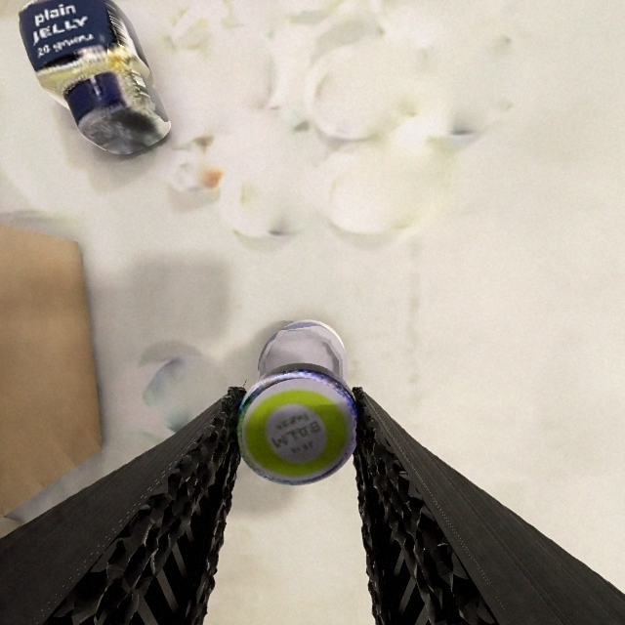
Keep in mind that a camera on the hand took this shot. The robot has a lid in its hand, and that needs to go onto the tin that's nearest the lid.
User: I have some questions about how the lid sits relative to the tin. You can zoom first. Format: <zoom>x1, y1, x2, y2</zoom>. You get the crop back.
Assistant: <zoom>200, 260, 450, 510</zoom>
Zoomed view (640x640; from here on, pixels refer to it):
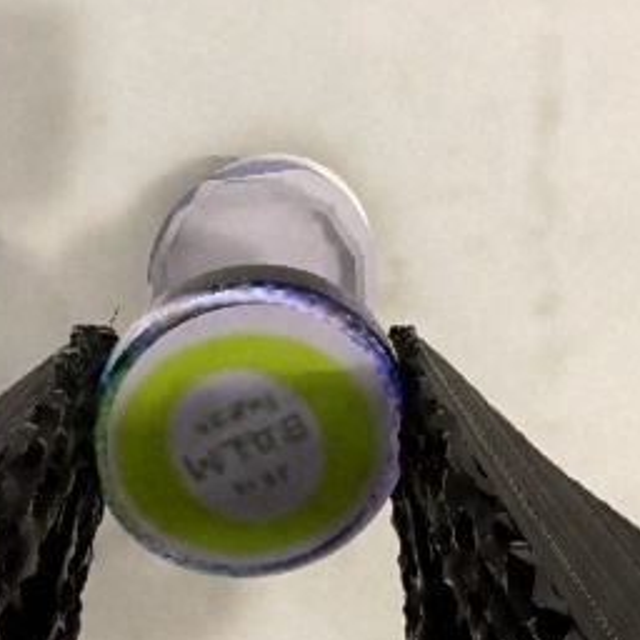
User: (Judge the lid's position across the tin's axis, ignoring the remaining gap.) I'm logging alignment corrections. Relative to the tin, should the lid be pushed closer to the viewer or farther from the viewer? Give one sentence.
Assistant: It should be pushed closer to the viewer.
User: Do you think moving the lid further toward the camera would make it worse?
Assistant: No
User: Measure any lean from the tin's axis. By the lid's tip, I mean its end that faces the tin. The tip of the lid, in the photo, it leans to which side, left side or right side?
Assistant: left
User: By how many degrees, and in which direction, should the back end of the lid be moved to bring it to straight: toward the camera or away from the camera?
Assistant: 4.5°, toward the camera
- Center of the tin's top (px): (257, 288)
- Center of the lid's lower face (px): (250, 409)
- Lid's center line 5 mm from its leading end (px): (249, 432)
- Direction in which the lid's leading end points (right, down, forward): [-0.02, -0.17, 0.99]
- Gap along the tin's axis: 18.6 mm
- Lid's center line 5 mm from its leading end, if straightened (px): (245, 428)
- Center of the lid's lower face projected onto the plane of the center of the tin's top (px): (264, 355)
